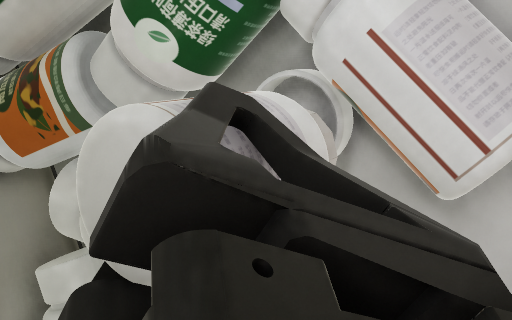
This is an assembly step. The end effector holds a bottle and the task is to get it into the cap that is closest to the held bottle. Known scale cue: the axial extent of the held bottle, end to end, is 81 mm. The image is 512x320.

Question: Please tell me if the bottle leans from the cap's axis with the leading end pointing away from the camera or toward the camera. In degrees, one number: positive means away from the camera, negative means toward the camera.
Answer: -4

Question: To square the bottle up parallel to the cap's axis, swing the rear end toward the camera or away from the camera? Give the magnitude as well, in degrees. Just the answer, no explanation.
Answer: 4° toward

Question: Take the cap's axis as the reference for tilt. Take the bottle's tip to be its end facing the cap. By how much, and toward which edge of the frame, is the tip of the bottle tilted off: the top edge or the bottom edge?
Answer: 4° toward the bottom edge

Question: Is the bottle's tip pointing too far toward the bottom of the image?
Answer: Yes

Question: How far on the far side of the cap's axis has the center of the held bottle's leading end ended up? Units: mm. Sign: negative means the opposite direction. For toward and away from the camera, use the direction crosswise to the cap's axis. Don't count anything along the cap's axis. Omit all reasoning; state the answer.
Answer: -1.2
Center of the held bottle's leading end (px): (294, 152)
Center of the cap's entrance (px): (292, 123)
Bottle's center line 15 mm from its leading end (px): (273, 158)
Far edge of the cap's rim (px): (254, 138)
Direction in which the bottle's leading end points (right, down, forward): [0.55, -0.16, 0.82]
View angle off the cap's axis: 26°
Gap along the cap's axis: 9.3 mm
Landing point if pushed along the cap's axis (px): (304, 147)
